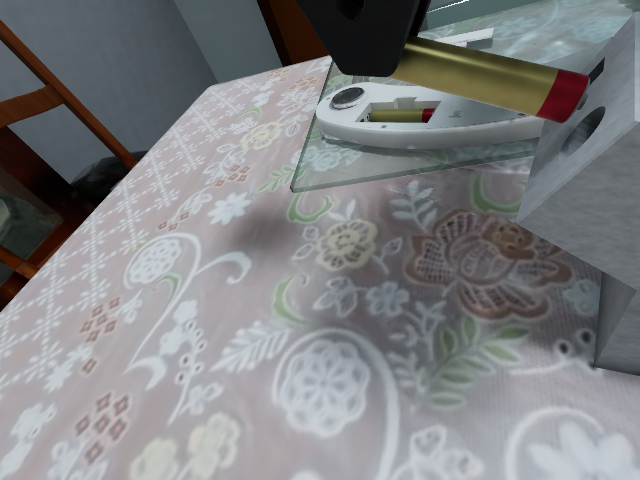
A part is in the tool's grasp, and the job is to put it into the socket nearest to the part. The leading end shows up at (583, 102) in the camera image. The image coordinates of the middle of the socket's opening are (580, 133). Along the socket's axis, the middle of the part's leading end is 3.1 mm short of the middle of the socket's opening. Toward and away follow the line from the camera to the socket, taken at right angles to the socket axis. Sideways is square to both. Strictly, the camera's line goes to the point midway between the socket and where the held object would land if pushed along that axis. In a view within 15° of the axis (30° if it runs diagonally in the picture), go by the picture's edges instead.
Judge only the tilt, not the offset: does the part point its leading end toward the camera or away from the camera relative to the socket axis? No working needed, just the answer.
toward

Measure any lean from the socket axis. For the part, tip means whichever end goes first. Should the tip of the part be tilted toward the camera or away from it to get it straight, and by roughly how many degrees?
Away from the camera, 3°

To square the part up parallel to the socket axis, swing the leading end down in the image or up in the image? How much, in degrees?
down, 11°

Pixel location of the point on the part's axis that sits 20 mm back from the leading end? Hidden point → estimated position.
(490, 79)

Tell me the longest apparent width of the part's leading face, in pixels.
51 px

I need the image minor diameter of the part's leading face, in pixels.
9 px

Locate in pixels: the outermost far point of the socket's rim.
(573, 129)

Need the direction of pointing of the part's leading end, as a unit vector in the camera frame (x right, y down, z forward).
[0.88, 0.38, -0.28]

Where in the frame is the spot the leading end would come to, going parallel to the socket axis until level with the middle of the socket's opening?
(596, 108)
